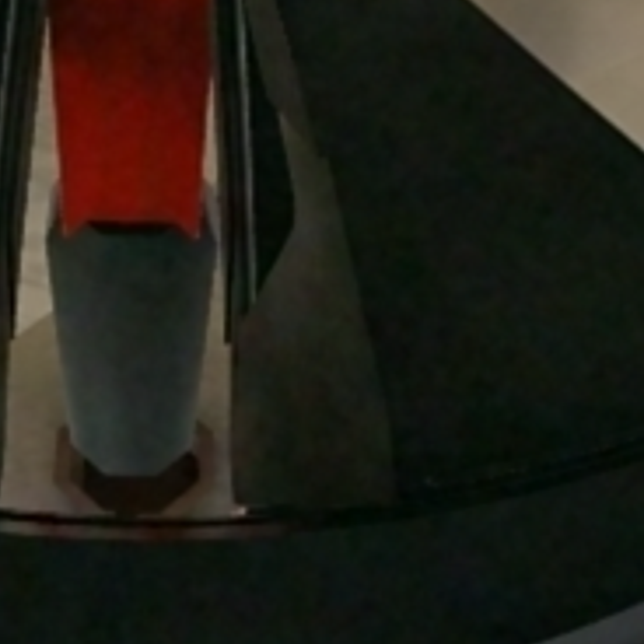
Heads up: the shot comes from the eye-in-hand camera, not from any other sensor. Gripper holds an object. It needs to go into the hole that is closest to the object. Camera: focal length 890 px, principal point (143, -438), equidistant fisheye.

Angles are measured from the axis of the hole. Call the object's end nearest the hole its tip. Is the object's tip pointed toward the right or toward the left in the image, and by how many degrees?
Toward the left, 3°

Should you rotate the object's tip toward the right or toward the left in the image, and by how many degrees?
Toward the right, 3°

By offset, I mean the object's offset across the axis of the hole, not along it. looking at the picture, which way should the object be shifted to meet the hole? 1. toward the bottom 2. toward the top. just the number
1

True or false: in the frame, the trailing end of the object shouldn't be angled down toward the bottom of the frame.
False
